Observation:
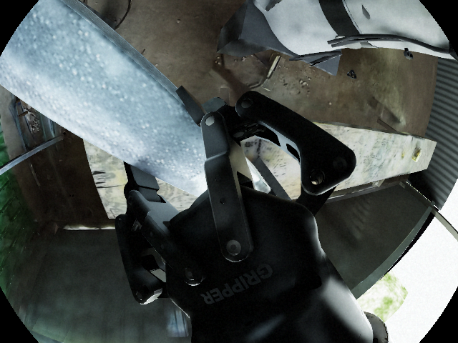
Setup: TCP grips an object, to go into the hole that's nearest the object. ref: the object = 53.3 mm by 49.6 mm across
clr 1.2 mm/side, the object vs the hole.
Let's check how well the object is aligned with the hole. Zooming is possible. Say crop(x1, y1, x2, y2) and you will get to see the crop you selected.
crop(80, 70, 280, 270)
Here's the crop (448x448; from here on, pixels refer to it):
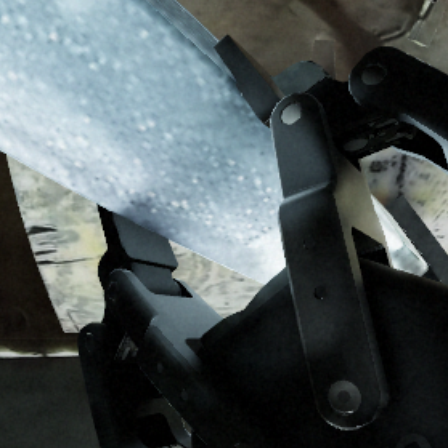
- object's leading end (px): [372, 265]
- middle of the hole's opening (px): [386, 278]
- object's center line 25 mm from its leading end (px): [352, 251]
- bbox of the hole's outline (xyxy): [334, 225, 443, 334]
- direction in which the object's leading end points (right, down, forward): [0.50, 0.39, 0.77]
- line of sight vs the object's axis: 31.6 deg
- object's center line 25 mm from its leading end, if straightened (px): [357, 251]
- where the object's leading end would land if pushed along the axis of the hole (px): [385, 277]
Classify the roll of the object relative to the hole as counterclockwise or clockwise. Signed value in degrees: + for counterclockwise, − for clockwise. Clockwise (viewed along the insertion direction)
0.6
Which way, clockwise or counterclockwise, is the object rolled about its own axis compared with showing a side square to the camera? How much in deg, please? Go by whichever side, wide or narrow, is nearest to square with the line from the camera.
18.9 deg clockwise
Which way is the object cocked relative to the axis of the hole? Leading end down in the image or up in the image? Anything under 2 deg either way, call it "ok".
ok
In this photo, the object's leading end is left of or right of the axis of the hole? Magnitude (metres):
0.0007 m left
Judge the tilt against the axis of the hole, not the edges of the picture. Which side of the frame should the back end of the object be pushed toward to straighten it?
Right
